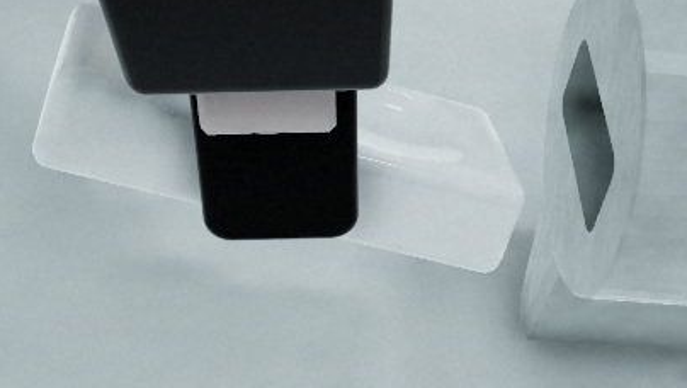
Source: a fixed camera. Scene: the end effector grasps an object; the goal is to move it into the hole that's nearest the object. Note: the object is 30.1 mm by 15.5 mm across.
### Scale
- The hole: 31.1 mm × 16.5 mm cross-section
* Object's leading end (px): (494, 190)
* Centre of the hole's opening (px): (586, 132)
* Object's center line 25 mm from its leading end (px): (345, 151)
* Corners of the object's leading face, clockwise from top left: (491, 110), (535, 198), (497, 280), (460, 184)
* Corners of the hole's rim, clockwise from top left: (584, 30), (617, 166), (588, 240), (560, 103)
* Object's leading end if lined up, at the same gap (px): (497, 125)

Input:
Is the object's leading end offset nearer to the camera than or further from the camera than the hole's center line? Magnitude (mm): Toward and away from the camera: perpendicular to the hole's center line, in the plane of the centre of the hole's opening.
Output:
Nearer, 1 mm

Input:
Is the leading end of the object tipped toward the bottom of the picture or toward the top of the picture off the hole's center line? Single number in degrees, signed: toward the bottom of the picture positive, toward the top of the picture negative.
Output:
10

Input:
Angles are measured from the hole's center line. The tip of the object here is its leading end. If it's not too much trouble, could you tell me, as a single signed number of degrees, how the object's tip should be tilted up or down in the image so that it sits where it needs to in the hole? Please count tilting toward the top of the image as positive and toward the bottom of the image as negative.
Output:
+10°

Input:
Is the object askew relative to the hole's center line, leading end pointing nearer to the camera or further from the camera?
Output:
Further

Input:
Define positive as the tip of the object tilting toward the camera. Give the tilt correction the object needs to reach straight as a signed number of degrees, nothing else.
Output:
9

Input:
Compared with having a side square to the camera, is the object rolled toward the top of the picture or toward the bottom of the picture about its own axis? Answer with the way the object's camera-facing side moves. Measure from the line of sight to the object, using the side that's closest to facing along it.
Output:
Down

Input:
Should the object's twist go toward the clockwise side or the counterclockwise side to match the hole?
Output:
clockwise

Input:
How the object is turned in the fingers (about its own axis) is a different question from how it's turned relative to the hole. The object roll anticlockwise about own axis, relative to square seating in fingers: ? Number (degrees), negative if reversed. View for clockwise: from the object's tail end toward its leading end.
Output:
12
